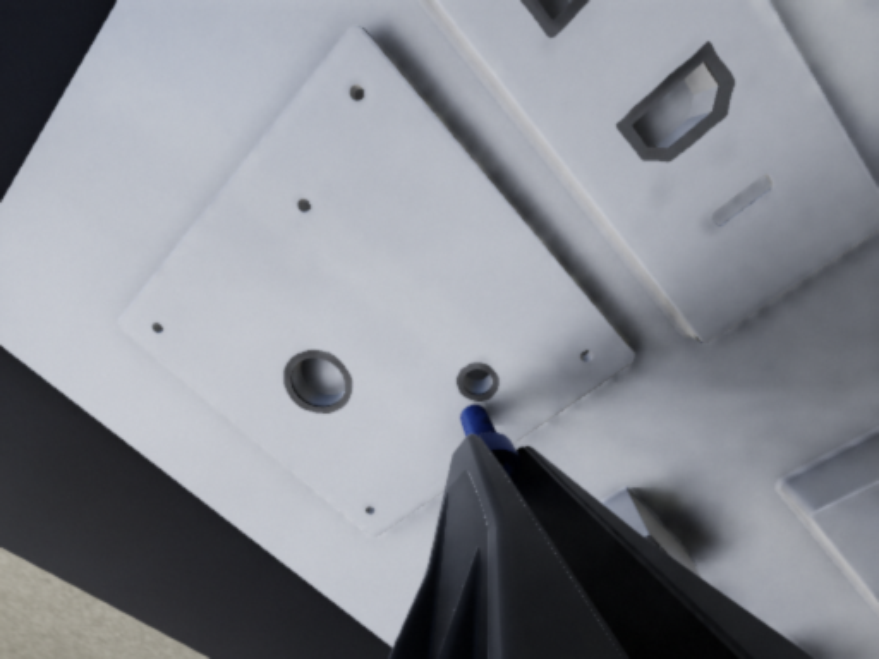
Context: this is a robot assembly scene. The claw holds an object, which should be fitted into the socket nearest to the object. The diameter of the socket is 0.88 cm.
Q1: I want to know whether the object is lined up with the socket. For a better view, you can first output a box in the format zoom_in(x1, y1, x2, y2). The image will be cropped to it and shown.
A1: zoom_in(370, 320, 550, 500)
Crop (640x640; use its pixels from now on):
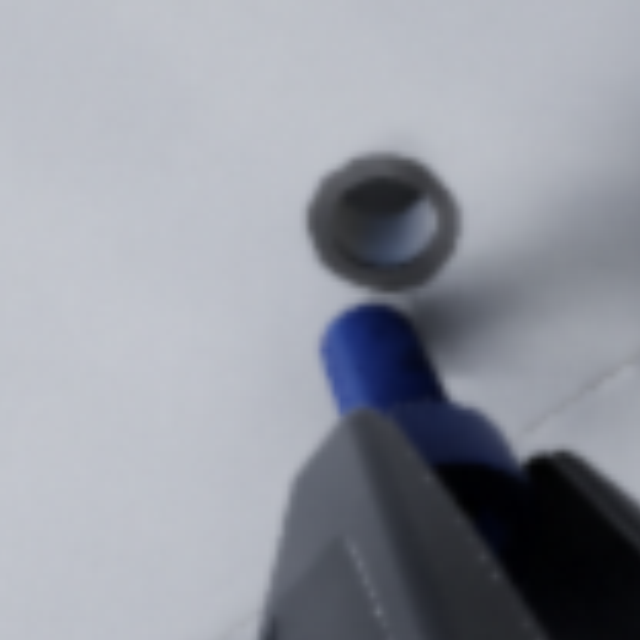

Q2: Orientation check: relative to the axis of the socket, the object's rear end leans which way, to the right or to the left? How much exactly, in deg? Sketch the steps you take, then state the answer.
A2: Leading end at (366, 343)
10 mm back along its center line: (392, 404)
If it were straight, that would be at (366, 412)
The difference has a component of 25.8 px to the right
At about 12.91 px/mm, that's 25.8 / 12.91 = 2.0 mm
Its rear end leans asin(2.0 / 10) = 12° that way, so its leading end points to the left
Final answer: 12° right

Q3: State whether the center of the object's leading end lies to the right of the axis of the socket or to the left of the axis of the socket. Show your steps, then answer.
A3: Leading end at (366, 343), socket at (382, 224)
Gap along the axis ≈ 1.7 mm
Pushed straight in, it lands at (366, 332)
Its miss has a component of 17.0 px to the left
Scale that way ≈ 11.92 px/mm
Offset = 17.0 / 11.92 = 1.4 mm
Final answer: left

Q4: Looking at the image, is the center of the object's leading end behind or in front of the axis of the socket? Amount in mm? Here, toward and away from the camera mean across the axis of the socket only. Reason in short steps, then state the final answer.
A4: Leading end at (366, 343), socket at (382, 224)
Gap along the axis ≈ 1.7 mm
Pushed straight in, it lands at (366, 332)
Its miss has a component of 107.4 px away from the viewer
Scale that way ≈ 10.33 px/mm
Offset = 107.4 / 10.33 = 10.4 mm
Final answer: 10.4 mm behind
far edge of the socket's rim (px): (383, 271)
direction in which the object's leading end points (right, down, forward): [-0.12, -0.27, 0.96]
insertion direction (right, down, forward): [0.08, -0.35, 0.93]
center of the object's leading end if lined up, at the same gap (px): (383, 234)
